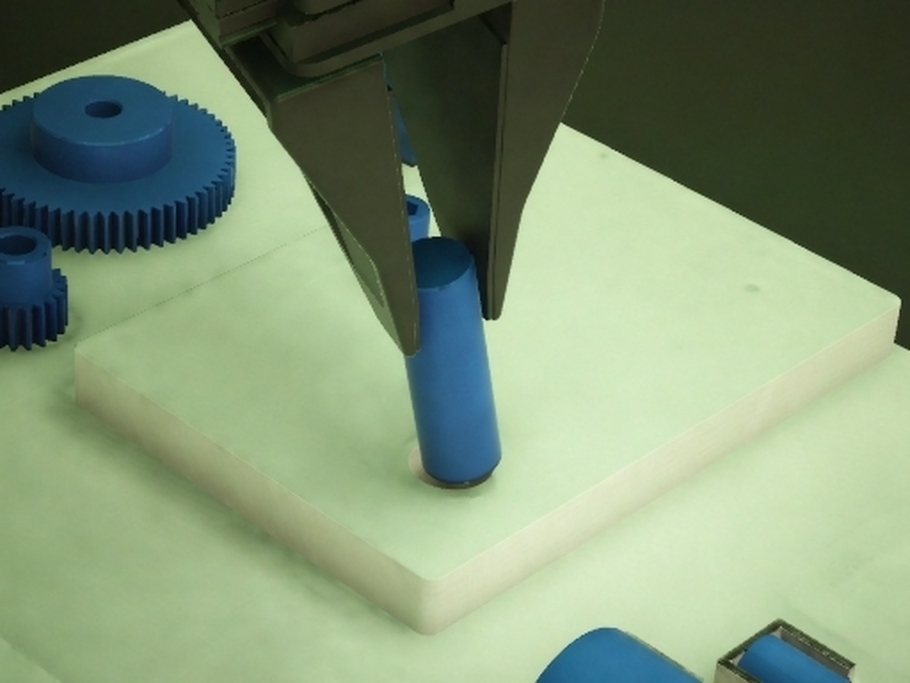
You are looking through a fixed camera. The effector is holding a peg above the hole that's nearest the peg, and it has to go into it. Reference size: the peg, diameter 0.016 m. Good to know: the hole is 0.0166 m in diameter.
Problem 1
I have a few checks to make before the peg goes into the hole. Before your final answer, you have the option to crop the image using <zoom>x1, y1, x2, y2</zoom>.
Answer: <zoom>290, 170, 660, 540</zoom>
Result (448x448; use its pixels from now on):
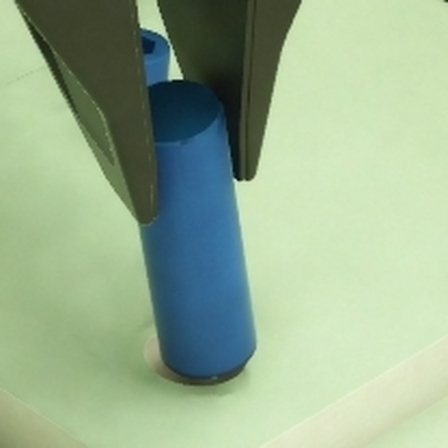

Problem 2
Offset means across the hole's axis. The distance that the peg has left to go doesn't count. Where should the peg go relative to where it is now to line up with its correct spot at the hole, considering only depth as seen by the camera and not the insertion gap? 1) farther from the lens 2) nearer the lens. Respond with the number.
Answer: 1

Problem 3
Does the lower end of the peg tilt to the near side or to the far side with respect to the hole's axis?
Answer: far side

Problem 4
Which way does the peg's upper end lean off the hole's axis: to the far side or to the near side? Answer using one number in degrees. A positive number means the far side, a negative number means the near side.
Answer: -8.0

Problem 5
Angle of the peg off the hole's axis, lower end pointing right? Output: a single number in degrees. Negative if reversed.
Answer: +10.0

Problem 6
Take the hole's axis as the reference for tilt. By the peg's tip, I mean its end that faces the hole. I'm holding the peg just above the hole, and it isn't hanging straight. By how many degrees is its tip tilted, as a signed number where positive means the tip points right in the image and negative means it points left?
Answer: 10.0°

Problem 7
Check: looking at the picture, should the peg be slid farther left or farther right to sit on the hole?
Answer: Farther left

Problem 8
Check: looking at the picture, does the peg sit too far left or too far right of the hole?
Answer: Too far right
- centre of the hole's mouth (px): x=195, y=354
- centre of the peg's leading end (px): x=208, y=347
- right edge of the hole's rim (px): x=247, y=358
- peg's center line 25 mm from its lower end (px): x=190, y=232
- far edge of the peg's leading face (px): x=210, y=313
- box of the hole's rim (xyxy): [144, 324, 246, 385]
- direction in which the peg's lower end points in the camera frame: [0.12, 0.75, 0.65]
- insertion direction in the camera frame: [-0.06, 0.83, 0.55]
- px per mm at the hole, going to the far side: 3.6
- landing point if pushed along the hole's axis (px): x=207, y=369
